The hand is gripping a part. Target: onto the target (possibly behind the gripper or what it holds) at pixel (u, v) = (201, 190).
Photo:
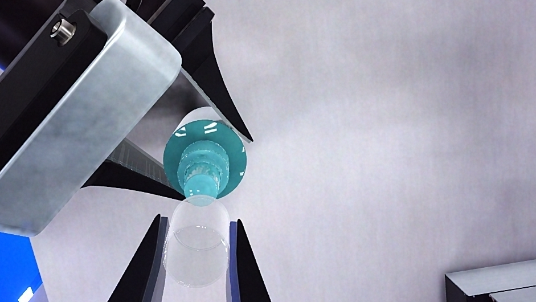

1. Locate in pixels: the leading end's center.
(200, 222)
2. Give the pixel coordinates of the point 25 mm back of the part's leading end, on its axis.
(196, 257)
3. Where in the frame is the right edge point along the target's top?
(218, 193)
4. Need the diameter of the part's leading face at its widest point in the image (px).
58 px
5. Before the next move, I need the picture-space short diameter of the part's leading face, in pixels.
56 px
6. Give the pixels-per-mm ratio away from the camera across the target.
2.3
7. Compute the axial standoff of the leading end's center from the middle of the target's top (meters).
0.025 m
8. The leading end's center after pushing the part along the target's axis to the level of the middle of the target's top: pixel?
(204, 196)
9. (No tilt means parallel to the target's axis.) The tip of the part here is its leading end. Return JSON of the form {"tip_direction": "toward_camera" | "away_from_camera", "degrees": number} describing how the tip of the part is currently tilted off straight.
{"tip_direction": "away_from_camera", "degrees": 3}
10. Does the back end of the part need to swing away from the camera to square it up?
Yes
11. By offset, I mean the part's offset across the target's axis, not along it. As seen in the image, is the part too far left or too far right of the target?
Too far right
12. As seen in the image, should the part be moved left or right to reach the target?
Left
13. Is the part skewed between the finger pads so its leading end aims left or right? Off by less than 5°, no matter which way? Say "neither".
neither
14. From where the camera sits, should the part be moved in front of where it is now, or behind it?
in front
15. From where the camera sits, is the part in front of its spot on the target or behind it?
behind
